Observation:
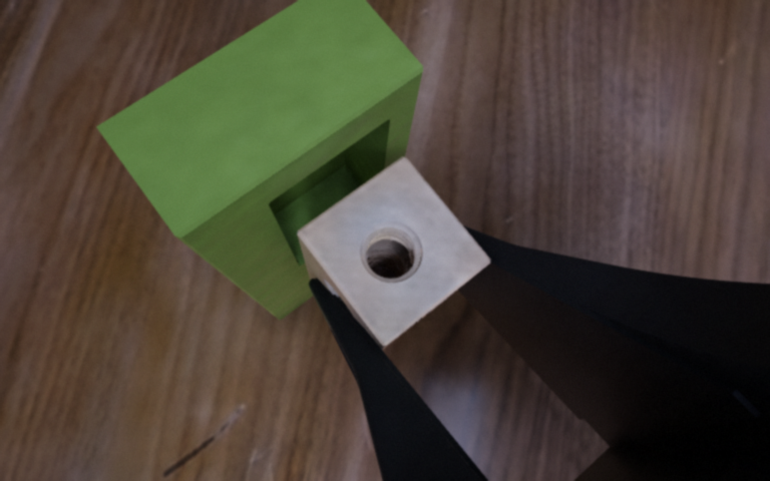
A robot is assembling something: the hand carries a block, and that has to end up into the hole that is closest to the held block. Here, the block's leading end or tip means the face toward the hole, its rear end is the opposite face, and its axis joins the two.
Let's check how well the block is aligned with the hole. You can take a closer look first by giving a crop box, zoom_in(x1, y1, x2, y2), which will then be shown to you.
zoom_in(170, 10, 560, 400)
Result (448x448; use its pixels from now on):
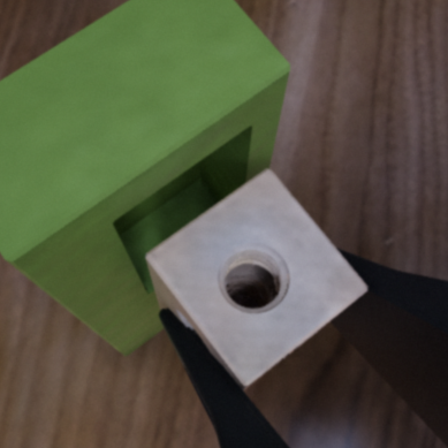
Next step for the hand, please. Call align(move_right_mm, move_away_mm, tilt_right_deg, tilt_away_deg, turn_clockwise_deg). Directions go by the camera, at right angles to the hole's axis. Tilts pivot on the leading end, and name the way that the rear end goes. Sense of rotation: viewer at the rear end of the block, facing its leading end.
align(1.2, -5.4, 0, -1, -2)
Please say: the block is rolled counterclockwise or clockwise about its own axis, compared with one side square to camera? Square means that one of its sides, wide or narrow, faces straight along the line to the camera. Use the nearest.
Clockwise
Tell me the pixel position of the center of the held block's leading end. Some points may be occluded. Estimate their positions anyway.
(205, 252)
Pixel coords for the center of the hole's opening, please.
(190, 225)
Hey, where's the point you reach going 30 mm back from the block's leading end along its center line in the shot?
(286, 355)
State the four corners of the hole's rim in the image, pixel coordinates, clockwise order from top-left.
(112, 222), (252, 124), (239, 227), (148, 294)
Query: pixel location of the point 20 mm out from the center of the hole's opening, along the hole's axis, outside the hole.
(245, 294)
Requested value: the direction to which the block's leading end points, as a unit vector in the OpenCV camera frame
[-0.62, -0.77, 0.15]
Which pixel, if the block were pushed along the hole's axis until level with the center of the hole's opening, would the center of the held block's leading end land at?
(190, 233)
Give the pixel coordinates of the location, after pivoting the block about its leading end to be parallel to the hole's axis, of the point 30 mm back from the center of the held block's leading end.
(286, 355)
